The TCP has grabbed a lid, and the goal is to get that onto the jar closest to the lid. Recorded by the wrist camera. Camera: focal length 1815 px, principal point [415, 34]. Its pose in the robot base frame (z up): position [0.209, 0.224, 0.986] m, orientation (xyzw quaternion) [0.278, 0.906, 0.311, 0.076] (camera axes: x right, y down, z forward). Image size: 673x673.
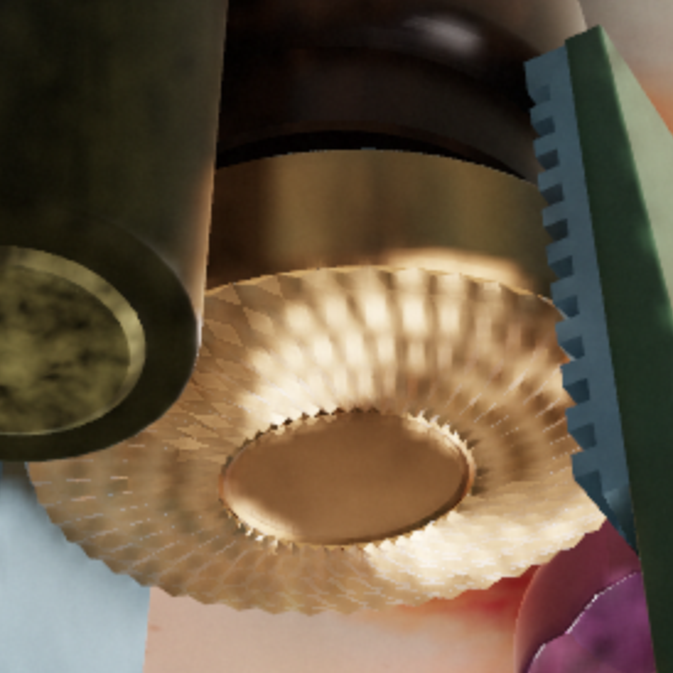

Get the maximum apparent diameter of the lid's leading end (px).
607 px
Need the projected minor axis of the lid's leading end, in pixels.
359 px
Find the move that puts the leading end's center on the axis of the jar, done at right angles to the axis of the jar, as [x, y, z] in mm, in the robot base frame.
[0.2, 0.1, 0.0]
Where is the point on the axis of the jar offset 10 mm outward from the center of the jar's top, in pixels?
[338, 393]
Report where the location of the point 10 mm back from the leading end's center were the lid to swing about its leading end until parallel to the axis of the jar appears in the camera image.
[339, 433]
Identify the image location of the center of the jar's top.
[338, 311]
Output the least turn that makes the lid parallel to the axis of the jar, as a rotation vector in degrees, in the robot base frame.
[8, -2, 0]
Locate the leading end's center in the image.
[339, 347]
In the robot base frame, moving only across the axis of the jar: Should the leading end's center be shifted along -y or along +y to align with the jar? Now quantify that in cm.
0.0 cm
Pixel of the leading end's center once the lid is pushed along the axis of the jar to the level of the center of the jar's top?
[339, 309]
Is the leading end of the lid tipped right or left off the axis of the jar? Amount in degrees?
left, 3°
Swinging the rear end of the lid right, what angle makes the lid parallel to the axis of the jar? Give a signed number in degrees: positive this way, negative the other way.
-3
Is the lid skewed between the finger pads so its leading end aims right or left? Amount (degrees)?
0°
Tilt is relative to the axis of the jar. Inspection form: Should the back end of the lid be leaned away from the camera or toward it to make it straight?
The back end should be leaned 8° toward the camera.
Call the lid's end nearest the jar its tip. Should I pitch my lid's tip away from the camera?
Yes.
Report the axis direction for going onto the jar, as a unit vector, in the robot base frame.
[0.00, 0.00, -1.00]
